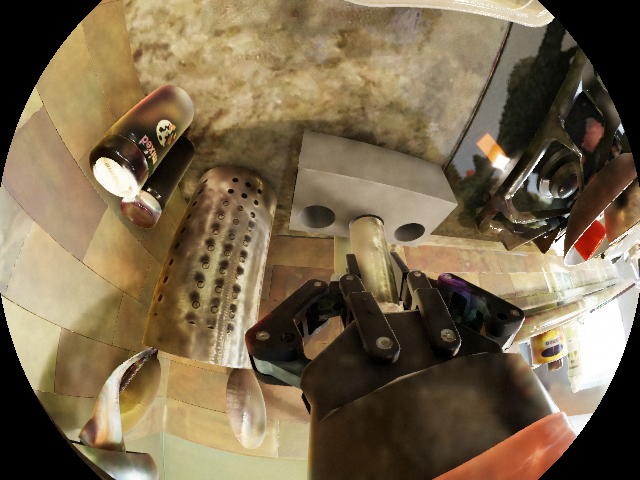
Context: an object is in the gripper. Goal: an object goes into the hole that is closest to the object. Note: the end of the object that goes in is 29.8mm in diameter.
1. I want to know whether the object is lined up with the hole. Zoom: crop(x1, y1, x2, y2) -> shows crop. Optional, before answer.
crop(280, 200, 440, 360)
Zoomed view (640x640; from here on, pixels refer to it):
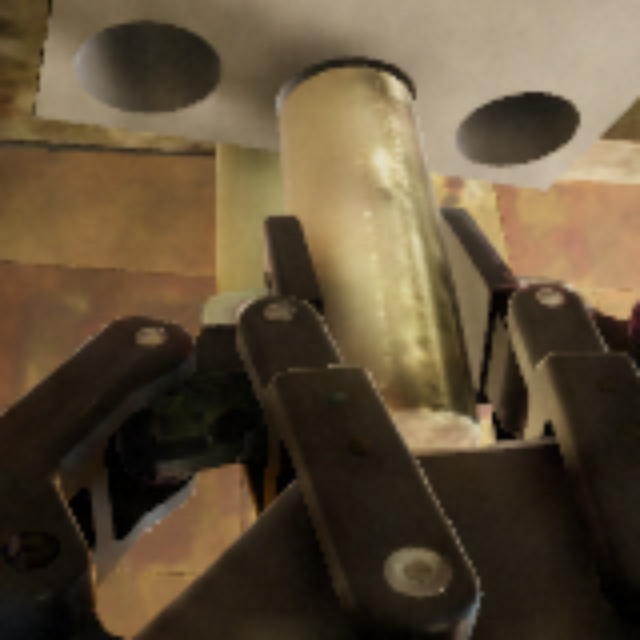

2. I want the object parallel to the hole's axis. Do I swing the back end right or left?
Left

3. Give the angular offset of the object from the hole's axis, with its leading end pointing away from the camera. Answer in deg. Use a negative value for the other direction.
10

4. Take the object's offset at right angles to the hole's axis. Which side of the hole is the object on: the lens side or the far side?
the lens side

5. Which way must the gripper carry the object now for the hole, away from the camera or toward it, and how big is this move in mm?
Away from the camera, 4.1 mm.

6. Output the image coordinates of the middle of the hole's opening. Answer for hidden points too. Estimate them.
(346, 102)

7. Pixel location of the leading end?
(346, 116)

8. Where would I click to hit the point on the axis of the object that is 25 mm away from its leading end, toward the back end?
(361, 204)

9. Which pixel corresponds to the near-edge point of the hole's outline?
(341, 57)

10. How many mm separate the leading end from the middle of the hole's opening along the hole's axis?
7.0 mm

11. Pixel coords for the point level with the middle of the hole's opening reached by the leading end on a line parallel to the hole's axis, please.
(344, 91)

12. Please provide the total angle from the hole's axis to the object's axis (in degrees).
11

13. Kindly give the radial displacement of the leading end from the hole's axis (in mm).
4.1
